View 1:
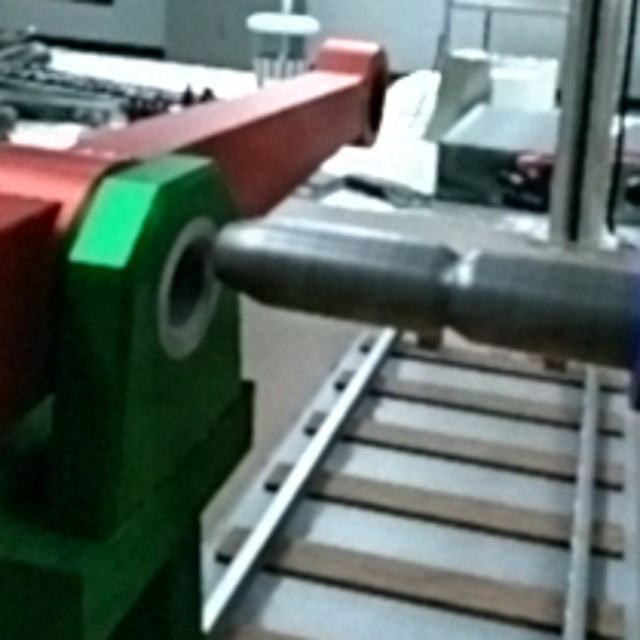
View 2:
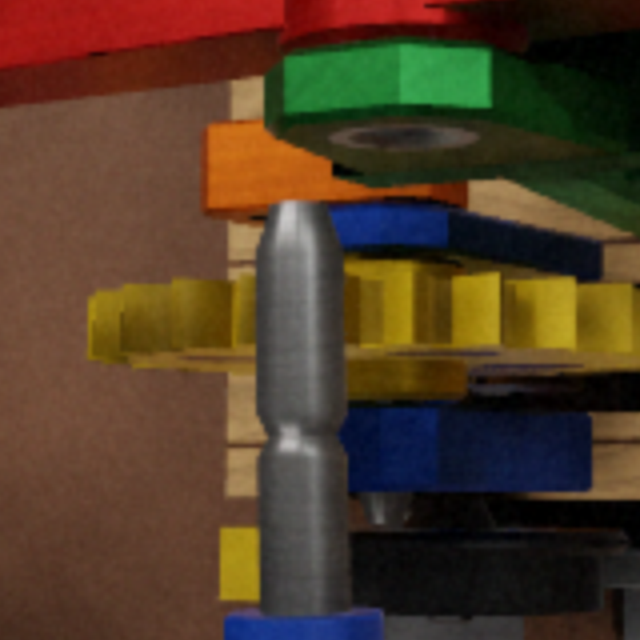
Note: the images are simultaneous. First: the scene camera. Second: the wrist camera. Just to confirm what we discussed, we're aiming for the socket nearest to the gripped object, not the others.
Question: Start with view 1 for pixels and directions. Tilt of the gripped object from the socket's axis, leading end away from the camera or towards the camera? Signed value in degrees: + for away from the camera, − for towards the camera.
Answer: -1

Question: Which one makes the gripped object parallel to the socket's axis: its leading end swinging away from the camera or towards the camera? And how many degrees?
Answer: Away, 1°

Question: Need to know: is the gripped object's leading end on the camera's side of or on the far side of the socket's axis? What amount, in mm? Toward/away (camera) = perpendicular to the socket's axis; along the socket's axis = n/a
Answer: Camera's side, 8.0 mm

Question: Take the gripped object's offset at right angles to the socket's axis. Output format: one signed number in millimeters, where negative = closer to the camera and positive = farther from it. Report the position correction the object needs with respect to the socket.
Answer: 8.0

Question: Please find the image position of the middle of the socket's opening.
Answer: [190, 286]

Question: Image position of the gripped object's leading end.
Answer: [225, 252]

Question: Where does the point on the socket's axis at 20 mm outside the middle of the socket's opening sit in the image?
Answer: [418, 322]

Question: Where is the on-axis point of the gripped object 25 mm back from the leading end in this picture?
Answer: [550, 307]

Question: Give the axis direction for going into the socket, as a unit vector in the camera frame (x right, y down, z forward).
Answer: [-0.98, -0.11, 0.18]

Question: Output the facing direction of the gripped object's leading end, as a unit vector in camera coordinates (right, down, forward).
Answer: [-0.98, -0.13, 0.17]

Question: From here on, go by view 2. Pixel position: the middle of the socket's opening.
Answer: [403, 136]

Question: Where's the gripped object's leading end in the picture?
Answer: [298, 204]

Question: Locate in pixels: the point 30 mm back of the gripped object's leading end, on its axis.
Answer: [304, 593]

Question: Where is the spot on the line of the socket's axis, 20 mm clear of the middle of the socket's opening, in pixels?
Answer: [404, 388]

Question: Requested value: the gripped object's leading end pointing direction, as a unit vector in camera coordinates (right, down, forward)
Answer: [-0.02, -0.99, 0.12]

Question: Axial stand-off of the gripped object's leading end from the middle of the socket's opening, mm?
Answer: 5.7 mm

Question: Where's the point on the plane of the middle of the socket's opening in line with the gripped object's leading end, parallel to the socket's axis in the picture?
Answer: [298, 132]

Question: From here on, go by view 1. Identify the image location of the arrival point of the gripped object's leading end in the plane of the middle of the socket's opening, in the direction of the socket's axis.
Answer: [156, 242]

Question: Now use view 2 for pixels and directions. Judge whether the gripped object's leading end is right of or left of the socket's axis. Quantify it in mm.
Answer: Left, 8.3 mm
